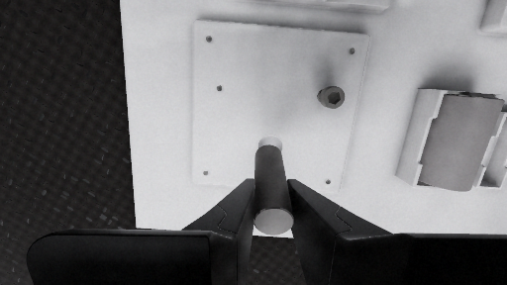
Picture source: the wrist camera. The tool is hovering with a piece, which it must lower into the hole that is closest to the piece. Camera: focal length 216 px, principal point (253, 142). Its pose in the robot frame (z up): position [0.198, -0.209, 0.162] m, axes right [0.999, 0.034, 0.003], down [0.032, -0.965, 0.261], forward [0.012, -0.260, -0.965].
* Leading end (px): (268, 156)
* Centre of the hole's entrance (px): (270, 146)
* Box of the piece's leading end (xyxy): [254, 144, 281, 167]
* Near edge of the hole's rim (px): (267, 135)
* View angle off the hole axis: 17 deg
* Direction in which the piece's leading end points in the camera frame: [0.02, -0.48, 0.88]
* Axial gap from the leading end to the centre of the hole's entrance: 24.5 mm
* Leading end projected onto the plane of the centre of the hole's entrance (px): (265, 144)

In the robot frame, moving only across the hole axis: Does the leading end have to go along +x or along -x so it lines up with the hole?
+x

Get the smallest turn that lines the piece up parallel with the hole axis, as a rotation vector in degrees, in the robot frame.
[-14, 1, 0]

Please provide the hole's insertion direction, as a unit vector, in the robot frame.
[0.00, 0.00, -1.00]

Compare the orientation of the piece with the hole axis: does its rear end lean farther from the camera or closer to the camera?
Farther

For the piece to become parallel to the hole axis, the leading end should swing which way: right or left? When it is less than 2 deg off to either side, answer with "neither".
Left

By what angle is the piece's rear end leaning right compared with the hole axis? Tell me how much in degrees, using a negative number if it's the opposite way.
-4

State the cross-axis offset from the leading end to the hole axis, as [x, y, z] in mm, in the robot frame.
[3.2, -1.2, 0.0]
